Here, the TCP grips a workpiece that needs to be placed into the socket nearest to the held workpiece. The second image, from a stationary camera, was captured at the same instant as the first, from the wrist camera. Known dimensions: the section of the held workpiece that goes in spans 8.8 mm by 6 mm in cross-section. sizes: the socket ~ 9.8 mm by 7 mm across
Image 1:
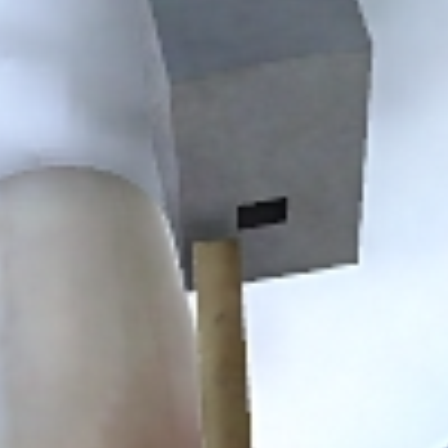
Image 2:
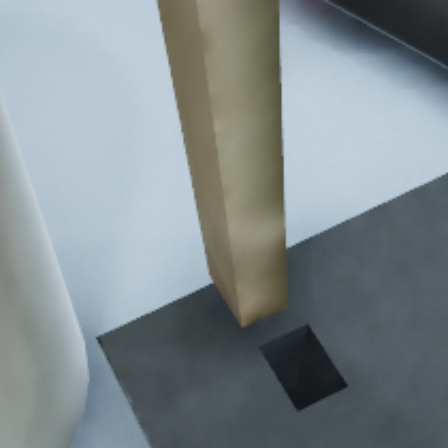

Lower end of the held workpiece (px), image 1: (216, 250)
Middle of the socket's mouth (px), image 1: (262, 214)
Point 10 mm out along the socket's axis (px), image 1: (273, 253)
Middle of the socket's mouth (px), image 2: (302, 366)
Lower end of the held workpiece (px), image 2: (248, 291)
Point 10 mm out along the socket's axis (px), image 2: (309, 333)
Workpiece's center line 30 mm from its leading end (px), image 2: (224, 84)
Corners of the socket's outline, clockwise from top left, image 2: (258, 346), (307, 322), (348, 386), (298, 413)
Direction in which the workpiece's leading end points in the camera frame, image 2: [-0.01, 0.52, 0.86]
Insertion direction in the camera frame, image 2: [-0.08, 0.41, 0.91]
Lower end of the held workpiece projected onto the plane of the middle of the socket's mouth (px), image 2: (248, 310)
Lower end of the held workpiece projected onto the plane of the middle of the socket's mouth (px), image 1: (211, 230)
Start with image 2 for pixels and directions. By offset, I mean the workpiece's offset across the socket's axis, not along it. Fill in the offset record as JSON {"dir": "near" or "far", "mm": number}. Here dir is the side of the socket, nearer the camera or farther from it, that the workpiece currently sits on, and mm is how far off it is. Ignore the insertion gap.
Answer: {"dir": "far", "mm": 6.9}
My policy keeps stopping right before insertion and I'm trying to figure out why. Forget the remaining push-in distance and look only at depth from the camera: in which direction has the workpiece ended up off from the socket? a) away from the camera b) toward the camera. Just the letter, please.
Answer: a
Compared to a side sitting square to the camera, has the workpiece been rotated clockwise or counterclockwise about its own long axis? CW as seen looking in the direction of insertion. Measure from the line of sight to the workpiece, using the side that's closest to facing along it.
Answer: Counterclockwise
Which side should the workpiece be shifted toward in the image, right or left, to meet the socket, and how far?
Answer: Right, 7.5 mm
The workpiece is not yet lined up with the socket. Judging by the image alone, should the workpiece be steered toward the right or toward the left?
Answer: Toward the right
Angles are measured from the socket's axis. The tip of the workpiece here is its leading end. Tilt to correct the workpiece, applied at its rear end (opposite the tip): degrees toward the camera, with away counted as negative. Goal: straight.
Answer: 7°
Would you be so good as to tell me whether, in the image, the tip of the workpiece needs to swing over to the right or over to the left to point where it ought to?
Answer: It needs to swing 5° over to the left.
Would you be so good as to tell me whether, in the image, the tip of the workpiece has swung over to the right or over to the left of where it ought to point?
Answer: It has swung 5° over to the right.
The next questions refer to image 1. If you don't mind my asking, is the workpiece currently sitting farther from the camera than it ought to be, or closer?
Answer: farther
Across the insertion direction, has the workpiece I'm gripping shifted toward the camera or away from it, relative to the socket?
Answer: It has shifted away from the camera.
